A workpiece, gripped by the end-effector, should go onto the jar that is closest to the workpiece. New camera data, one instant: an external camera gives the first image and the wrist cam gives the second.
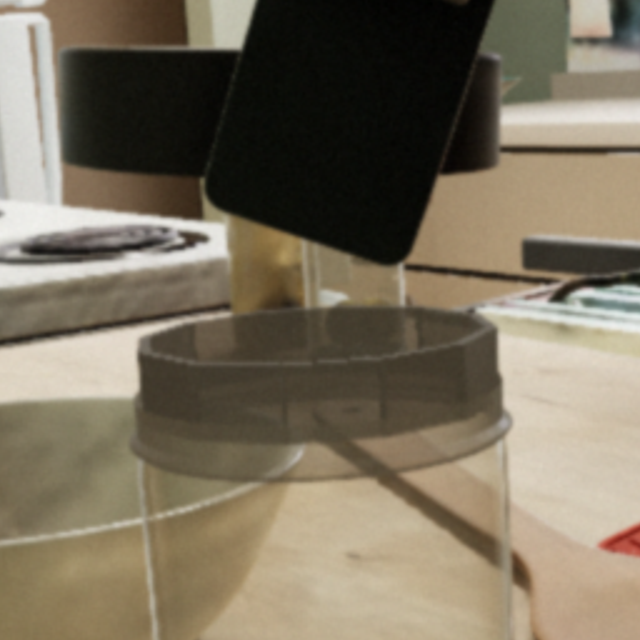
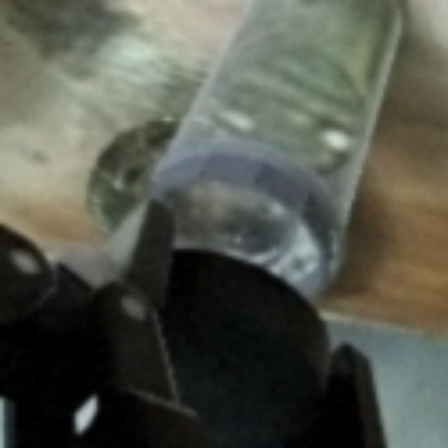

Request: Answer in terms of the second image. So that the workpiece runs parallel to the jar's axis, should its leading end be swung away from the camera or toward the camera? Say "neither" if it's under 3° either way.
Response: toward
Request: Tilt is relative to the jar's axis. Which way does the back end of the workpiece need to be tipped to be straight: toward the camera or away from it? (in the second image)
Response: The back end needs to be tipped away from the camera.
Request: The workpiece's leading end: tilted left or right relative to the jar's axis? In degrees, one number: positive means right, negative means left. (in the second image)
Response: -2
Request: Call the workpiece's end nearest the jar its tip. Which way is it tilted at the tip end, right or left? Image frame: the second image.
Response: left
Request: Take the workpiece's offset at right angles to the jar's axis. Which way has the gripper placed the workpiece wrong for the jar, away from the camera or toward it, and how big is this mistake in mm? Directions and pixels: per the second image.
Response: Away from the camera, 3.6 mm.
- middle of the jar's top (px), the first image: (315, 330)
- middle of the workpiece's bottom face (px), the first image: (282, 161)
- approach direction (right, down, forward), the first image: [0.06, 0.96, 0.27]
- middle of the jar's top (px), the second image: (230, 252)
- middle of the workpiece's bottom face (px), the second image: (211, 336)
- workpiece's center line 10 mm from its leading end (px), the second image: (199, 373)
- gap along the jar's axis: 20.6 mm
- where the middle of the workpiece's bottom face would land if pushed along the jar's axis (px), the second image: (237, 266)
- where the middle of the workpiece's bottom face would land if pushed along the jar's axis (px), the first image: (294, 336)
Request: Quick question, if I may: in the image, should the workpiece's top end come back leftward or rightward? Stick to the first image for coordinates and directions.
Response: It should come back 4° leftward.
